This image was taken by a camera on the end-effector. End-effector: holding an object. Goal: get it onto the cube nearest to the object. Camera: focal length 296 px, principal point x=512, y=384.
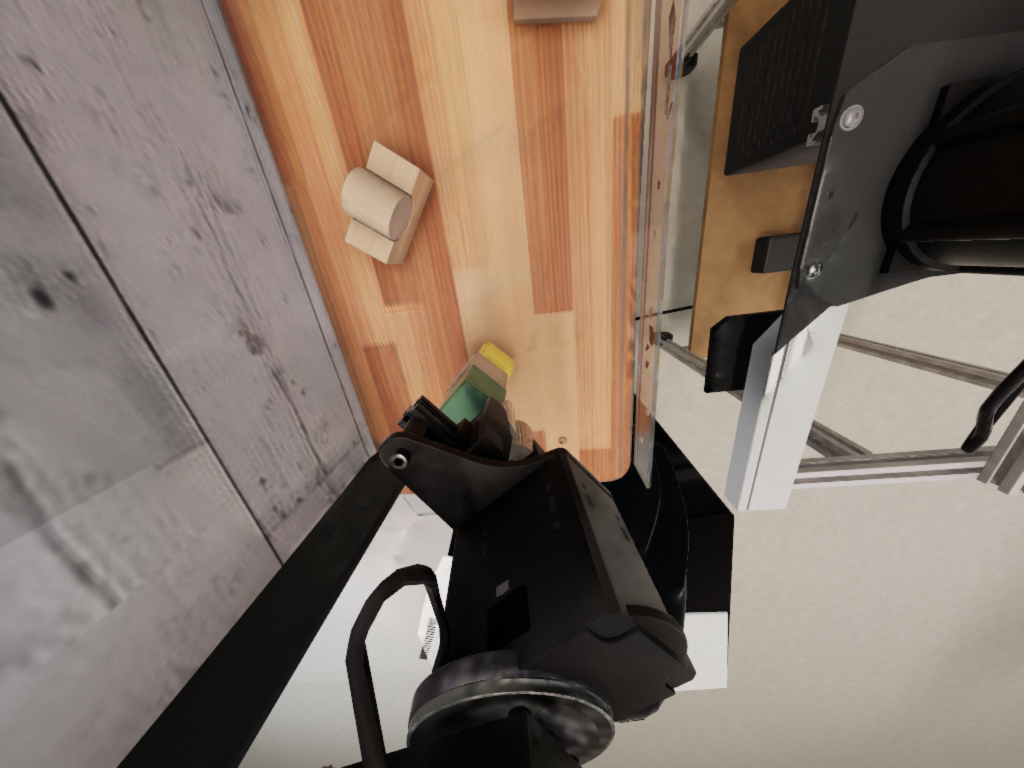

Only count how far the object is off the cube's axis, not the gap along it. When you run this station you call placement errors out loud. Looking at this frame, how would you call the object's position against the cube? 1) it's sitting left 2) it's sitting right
2
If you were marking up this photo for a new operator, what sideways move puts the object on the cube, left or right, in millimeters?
Left, 20.0 mm
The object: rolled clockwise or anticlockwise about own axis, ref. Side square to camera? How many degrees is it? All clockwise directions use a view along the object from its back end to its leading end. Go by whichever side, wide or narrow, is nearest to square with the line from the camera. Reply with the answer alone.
anticlockwise, 36°
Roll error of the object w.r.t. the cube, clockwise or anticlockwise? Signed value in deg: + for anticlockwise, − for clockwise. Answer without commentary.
-16
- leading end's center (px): x=502, y=425
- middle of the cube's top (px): x=469, y=412
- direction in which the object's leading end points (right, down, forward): [-0.02, -0.38, 0.92]
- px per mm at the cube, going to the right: 1.7
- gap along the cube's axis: 6.6 mm
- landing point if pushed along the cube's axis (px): x=503, y=419
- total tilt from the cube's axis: 3°
